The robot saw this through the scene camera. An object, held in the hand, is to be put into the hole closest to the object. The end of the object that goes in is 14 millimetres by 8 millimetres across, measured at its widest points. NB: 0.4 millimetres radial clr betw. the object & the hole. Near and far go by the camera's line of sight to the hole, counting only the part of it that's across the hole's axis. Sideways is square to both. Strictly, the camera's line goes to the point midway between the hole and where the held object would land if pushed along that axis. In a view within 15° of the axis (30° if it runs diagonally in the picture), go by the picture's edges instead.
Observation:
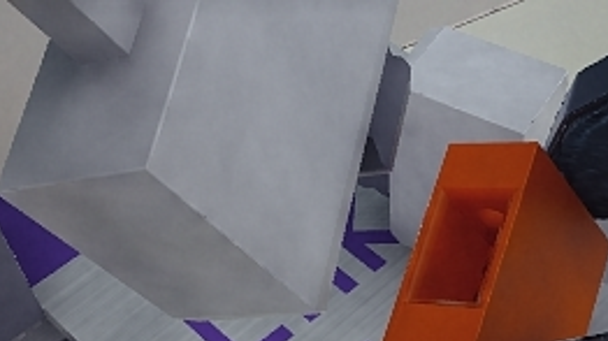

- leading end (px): (383, 135)
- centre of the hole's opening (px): (460, 245)
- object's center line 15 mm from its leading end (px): (314, 59)
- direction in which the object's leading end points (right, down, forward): [0.52, 0.43, 0.74]
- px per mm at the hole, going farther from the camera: 5.8
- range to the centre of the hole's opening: 16.6 cm
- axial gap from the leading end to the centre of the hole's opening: 24.1 mm
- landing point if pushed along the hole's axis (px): (475, 234)
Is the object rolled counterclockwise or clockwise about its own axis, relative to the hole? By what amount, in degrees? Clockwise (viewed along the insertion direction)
7° counterclockwise
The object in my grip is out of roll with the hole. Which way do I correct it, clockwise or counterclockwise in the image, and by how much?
Clockwise, by 7°.
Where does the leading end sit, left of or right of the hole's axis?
right
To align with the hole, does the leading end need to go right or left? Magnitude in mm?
2.5 mm left
